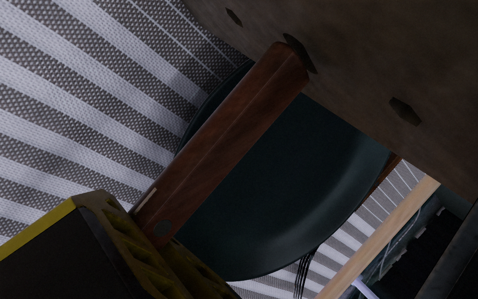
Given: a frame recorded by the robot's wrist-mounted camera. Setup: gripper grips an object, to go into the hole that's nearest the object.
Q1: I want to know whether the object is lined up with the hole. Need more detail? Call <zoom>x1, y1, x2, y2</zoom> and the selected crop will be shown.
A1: <zoom>160, 0, 380, 220</zoom>
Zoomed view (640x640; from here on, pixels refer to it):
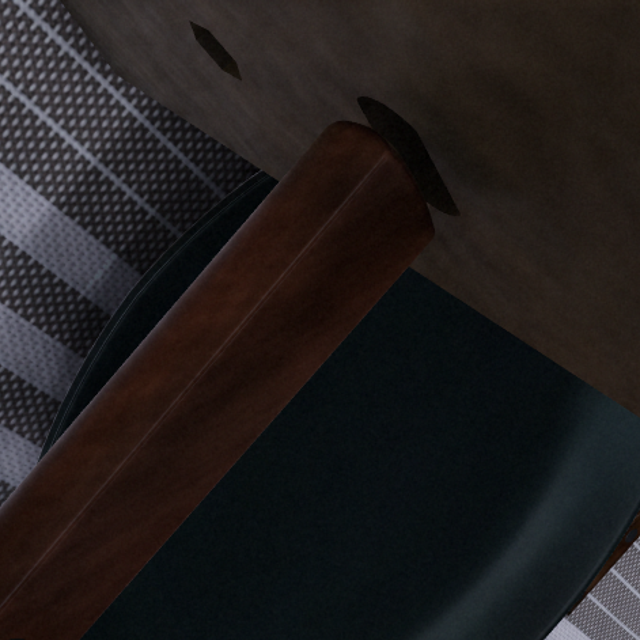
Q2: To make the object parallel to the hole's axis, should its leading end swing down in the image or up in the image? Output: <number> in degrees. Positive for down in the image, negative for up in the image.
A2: +4
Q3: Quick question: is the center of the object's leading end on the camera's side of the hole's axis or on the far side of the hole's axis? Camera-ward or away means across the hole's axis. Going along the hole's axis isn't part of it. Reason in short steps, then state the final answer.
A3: Leading end at (396, 165), hole at (408, 157)
Gap along the axis ≈ 3.7 mm
Pushed straight in, it lands at (422, 139)
Its miss has a component of 22.2 px towards the camera
Scale that way ≈ 2.81 px/mm
Offset = 22.2 / 2.81 = 7.9 mm
Final answer: camera's side
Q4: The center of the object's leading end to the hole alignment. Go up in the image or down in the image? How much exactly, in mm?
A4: down, 0.4 mm
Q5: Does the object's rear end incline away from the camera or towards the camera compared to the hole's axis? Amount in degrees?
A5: towards, 6 degrees
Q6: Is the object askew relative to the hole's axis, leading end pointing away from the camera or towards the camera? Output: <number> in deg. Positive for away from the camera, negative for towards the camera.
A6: +6
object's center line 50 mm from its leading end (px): (74, 538)
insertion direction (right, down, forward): [0.71, -0.70, 0.02]
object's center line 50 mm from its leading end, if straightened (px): (48, 508)
